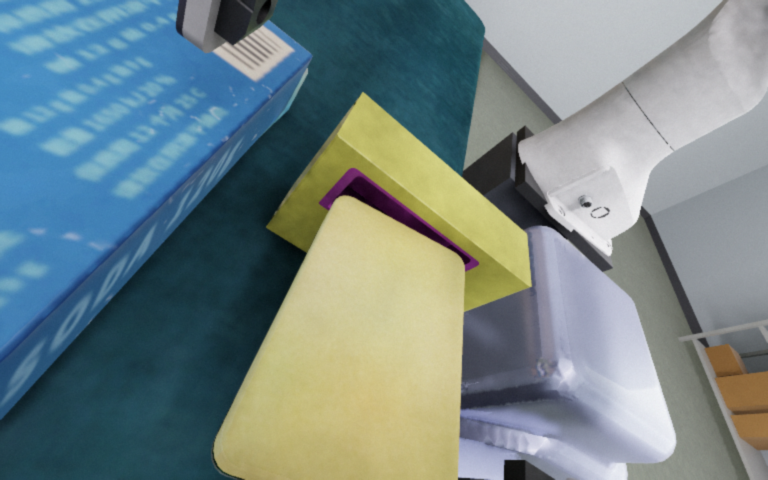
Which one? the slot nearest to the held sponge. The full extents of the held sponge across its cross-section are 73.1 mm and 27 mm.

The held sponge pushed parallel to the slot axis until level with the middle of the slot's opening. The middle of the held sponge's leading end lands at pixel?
(394, 236)
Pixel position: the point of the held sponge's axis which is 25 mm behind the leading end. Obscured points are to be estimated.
(384, 276)
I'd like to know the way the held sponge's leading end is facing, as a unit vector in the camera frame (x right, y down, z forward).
[0.20, -0.69, 0.70]
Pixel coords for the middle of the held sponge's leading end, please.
(393, 239)
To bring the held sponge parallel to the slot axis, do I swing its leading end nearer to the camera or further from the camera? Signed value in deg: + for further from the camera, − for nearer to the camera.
-3.2
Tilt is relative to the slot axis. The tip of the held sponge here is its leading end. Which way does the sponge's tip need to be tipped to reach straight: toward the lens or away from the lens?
Toward the lens, by 3.2°.
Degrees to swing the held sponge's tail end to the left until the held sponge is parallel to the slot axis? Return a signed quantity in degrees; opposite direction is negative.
1.0
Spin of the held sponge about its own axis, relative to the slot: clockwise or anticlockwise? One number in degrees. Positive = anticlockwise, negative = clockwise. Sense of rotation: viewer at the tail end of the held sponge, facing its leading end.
10.3
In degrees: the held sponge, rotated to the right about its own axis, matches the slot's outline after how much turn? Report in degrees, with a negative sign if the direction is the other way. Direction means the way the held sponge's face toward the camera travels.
10.3
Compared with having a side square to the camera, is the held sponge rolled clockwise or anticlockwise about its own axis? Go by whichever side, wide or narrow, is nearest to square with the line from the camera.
Clockwise
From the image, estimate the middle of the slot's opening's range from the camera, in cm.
17.2 cm
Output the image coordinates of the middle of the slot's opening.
(401, 234)
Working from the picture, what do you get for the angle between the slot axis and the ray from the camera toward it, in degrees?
47.4
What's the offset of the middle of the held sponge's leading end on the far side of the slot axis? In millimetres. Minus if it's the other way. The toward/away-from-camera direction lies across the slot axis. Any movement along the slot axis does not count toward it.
3
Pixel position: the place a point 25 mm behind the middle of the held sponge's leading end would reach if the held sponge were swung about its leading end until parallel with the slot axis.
(383, 277)
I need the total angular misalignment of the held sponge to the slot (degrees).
3.3
